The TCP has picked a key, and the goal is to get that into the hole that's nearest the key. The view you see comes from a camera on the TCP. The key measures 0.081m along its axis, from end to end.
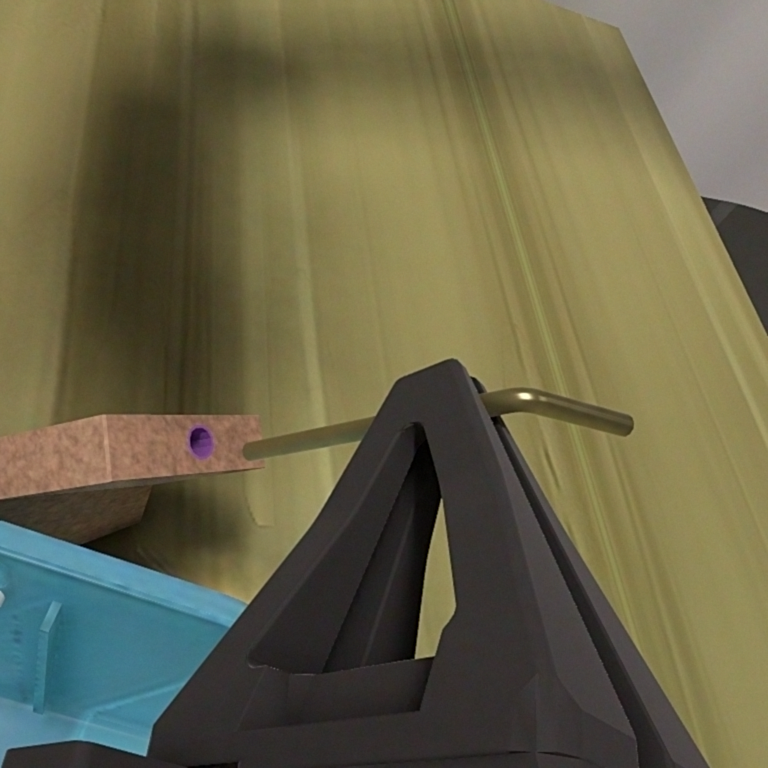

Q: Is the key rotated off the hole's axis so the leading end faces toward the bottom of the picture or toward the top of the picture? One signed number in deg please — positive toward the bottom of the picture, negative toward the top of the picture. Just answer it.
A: 1

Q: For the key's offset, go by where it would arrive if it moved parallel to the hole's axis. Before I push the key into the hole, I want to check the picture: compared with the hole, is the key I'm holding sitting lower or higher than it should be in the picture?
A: lower

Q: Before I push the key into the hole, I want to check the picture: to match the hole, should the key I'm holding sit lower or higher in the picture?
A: higher

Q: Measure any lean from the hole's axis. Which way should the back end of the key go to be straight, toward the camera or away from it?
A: Away from the camera, by 7°.

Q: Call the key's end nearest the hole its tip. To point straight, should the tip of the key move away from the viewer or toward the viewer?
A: toward

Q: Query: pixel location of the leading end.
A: (249, 451)

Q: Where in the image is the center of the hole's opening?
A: (200, 442)

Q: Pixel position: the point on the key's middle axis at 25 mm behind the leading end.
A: (330, 436)

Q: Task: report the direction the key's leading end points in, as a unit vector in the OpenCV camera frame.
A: [-0.78, 0.18, 0.60]

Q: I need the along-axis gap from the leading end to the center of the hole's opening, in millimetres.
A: 14

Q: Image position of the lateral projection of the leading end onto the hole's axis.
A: (245, 434)

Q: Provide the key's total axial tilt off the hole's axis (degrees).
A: 8
